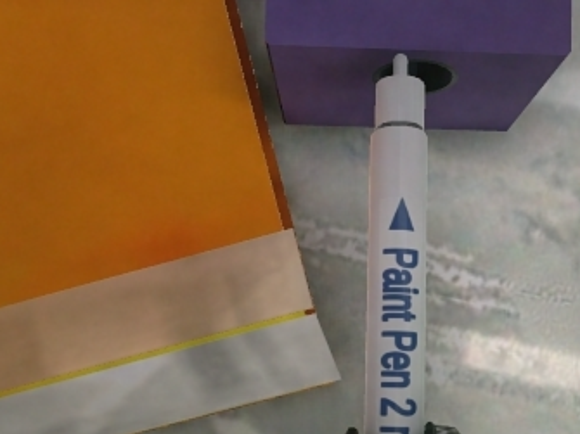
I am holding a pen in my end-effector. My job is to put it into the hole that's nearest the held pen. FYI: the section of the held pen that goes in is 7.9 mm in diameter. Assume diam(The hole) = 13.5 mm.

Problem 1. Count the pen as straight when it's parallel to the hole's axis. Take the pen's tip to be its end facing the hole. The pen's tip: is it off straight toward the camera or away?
Away, by 4.8°.
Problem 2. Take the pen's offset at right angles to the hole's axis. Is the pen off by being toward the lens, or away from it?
Toward the lens, 12 mm.
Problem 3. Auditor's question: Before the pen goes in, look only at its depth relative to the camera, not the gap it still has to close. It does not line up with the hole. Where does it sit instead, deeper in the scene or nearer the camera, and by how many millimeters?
Nearer the camera, 12 mm
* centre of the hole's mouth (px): [415, 78]
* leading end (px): [400, 54]
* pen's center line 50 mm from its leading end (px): [395, 358]
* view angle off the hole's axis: 67.3°
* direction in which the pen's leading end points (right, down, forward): [0.02, -0.99, 0.10]
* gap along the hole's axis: 1 mm
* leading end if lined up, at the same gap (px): [415, 83]
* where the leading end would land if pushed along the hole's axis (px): [400, 49]
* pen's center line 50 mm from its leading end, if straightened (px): [396, 358]
